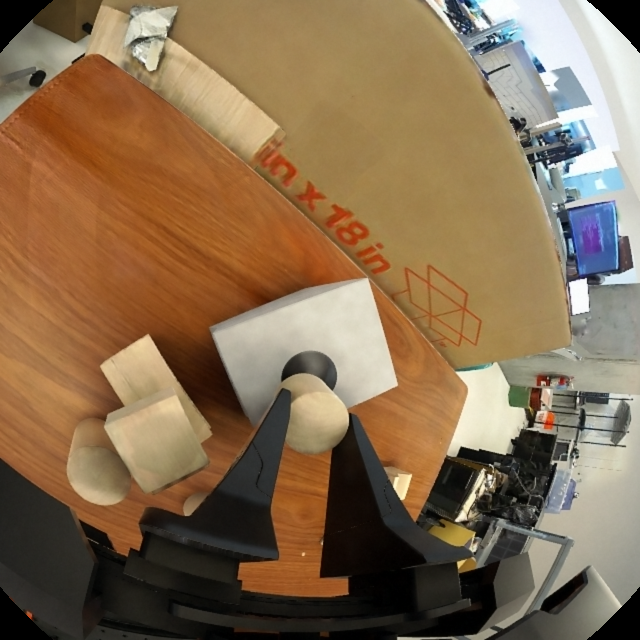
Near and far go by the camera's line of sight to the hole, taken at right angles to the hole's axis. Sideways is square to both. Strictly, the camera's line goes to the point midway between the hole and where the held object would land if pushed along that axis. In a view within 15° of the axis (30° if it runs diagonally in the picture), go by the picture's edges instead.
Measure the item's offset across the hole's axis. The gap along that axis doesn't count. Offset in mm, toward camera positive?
-5.3 mm

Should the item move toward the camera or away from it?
toward

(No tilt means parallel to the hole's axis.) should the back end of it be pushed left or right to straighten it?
left

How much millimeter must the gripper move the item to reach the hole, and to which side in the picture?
9.3 mm to the right

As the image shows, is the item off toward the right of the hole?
No
